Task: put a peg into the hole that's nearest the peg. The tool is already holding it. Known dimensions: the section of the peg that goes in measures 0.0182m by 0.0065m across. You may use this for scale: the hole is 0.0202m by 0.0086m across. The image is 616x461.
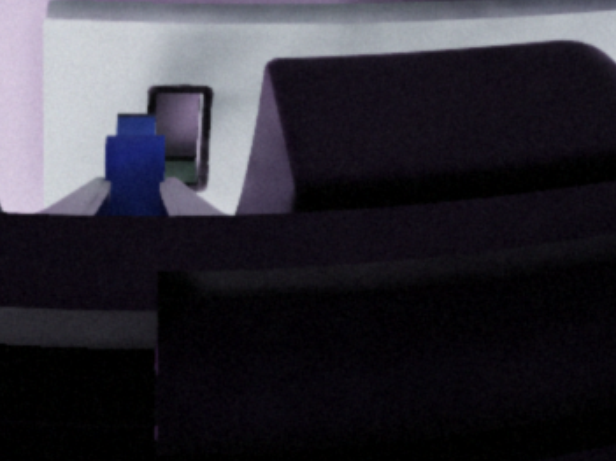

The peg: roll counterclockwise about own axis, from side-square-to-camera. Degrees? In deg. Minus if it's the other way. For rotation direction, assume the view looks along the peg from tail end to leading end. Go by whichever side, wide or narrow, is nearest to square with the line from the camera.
2

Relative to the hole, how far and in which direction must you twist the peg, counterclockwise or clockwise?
Twist it 2° clockwise.

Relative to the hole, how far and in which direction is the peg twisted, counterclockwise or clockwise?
It's twisted 2° counterclockwise.

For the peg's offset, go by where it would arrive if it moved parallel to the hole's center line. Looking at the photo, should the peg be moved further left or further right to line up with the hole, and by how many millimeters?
Further right, 7.2 mm

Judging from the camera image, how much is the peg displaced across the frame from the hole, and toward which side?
7.2 mm toward the left

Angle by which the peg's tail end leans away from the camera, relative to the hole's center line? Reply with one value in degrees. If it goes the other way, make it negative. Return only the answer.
4

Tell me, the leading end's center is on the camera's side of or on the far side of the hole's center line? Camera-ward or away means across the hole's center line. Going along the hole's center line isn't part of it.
Camera's side
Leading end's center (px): (137,156)
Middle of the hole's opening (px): (177,140)
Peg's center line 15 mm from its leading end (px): (135,208)
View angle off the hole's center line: 31°
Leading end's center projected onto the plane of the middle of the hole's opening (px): (137,128)
